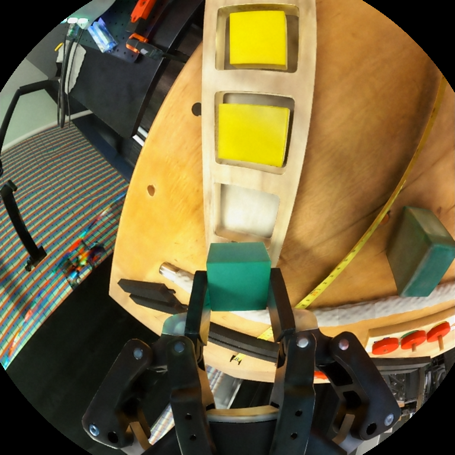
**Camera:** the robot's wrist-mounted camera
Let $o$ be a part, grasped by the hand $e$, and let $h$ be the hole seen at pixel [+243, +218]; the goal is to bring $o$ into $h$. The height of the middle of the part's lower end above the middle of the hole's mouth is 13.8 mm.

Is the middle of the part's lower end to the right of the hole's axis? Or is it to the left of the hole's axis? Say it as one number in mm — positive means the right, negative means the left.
+10.1
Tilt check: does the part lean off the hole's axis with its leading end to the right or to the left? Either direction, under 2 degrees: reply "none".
Left
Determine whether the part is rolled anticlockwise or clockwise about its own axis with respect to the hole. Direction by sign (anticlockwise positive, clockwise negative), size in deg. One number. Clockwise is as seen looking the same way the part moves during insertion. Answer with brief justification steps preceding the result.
Across its leading end, its midline runs from [212, 266] to [262, 265]
Matched to the hole, that would run from [212, 264] to [261, 268]
So it's rolled about 7° anticlockwise
So: +7
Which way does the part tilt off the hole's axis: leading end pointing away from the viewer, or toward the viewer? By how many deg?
Away, 23 degrees
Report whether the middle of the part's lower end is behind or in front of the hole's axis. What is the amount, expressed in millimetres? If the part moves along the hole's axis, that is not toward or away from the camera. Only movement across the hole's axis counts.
Behind, 25.6 mm
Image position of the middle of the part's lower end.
[237, 266]
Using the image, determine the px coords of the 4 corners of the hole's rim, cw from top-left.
[214, 181], [281, 195], [268, 250], [214, 235]
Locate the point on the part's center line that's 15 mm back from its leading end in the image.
[238, 280]
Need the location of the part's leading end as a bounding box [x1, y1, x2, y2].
[210, 241, 263, 287]
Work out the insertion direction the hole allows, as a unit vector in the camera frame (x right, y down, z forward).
[0.37, -0.55, 0.75]
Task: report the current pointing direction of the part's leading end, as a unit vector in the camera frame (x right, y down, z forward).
[0.01, -0.34, 0.94]
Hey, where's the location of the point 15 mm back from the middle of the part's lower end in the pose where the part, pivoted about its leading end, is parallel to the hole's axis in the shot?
[228, 284]
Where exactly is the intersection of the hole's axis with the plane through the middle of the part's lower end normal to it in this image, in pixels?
[235, 231]
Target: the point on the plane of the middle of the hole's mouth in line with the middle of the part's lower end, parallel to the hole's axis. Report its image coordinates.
[243, 252]
